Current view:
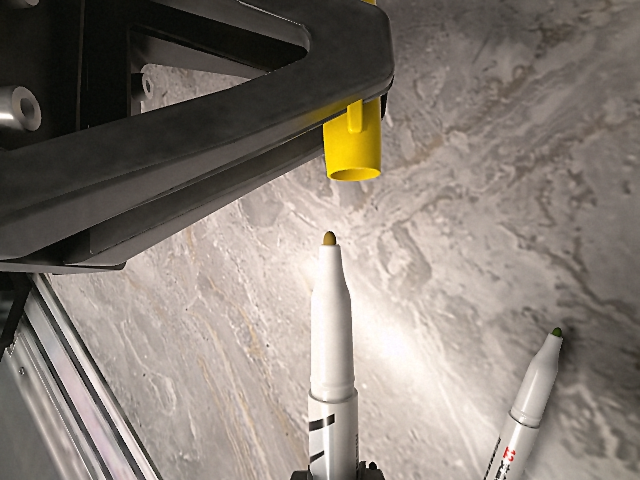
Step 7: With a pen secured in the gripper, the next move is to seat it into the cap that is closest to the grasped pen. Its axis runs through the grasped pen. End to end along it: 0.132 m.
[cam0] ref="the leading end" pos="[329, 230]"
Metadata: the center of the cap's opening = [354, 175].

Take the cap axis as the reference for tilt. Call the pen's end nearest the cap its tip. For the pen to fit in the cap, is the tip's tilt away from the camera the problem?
No
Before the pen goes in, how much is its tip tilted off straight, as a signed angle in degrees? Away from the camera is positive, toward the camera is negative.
-11°
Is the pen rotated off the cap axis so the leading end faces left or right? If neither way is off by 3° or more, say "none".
none
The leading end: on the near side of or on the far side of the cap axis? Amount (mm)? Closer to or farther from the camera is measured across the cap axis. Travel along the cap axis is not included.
near side, 3 mm
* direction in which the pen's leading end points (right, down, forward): [-0.02, -1.00, -0.10]
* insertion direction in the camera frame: [-0.04, -0.99, 0.10]
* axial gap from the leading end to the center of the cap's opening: 12 mm
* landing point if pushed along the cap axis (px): [327, 172]
